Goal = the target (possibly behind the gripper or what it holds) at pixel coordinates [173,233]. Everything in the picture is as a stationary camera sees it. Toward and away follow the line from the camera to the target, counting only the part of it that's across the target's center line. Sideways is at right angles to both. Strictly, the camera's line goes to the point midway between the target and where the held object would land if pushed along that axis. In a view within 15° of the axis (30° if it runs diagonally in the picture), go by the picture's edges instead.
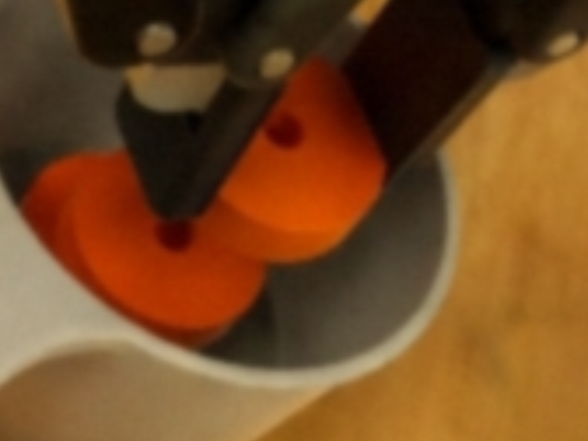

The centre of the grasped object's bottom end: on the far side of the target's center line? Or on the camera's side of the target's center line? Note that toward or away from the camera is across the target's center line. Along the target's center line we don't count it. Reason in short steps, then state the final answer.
Bottom at [259, 164], target at [173, 233]
Gap along the axis ≈ 22.0 mm
Pushed straight on, it lands at [205, 233]
Its miss has a component of 19.3 px away from the camera
Scale that way ≈ 4.38 px/mm
Offset = 19.3 / 4.38 = 4.4 mm
Answer: Far side
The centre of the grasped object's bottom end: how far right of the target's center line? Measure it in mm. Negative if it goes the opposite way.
+4.4
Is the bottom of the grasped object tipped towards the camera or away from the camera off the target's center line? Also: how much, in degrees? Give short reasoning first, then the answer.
Bottom at [259, 164]
10 mm back along its center line: [283, 129]
If it were straight, that would be at [287, 129]
The difference has a component of 2.3 px towards the camera
At about 4.52 px/mm, that's 2.3 / 4.52 = 0.5 mm
Its top leans asin(0.5 / 10) = 3° that way, so its bottom points away from the camera
Answer: 3° away
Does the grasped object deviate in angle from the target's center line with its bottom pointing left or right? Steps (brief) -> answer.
Bottom at [259, 164]
10 mm back along its center line: [283, 129]
If it were straight, that would be at [287, 129]
The difference has a component of 3.2 px left
At about 6.46 px/mm, that's 3.2 / 6.46 = 0.5 mm
Its top leans asin(0.5 / 10) = 3° that way, so its bottom points right
Answer: Right
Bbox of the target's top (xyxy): [73, 145, 267, 326]
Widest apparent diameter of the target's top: 212 px
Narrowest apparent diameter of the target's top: 162 px
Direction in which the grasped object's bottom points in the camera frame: [-0.39, 0.38, 0.84]
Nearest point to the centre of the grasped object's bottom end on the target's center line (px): [225, 163]
